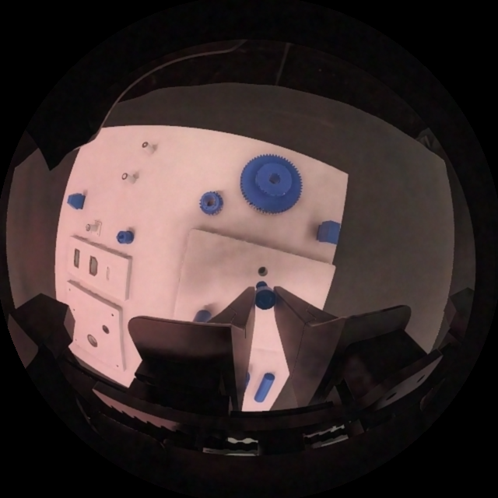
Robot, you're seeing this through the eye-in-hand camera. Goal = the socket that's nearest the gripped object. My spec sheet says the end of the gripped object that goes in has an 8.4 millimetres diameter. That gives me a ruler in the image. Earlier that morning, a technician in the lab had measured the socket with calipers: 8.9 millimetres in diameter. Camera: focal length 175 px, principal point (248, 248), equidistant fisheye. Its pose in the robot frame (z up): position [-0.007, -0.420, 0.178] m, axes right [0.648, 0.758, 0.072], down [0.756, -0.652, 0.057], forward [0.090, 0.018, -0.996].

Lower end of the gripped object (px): (261, 286)
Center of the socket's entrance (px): (262, 271)
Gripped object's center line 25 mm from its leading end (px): (265, 298)
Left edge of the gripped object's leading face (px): (255, 286)
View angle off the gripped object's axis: 18°
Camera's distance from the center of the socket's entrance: 16.2 cm
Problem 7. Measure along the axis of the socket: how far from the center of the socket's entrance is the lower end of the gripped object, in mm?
Unclear when looking along the axis: about 30 to 48 mm. A side view would help.
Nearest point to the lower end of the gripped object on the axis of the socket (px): (269, 280)
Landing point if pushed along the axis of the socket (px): (256, 276)
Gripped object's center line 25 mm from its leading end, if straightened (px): (267, 297)
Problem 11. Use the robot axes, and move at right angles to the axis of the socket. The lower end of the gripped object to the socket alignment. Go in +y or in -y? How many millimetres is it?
+y, 7.5 mm
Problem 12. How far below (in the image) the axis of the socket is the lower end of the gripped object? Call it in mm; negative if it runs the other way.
4.4
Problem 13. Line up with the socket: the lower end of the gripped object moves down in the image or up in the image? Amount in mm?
Up, 4.4 mm
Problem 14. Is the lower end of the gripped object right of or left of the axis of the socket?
Left
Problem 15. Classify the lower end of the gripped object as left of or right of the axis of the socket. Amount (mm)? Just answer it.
Left, 6.1 mm
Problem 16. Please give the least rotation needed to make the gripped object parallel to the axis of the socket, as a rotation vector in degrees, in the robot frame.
[-3, 1, 0]
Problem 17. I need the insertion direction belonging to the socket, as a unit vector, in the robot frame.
[0.00, 0.00, -1.00]
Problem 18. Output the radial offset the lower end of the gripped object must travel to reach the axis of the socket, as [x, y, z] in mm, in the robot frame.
[0.6, 7.5, 0.0]
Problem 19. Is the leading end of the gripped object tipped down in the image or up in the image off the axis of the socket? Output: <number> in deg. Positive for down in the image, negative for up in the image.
-2
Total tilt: 4°
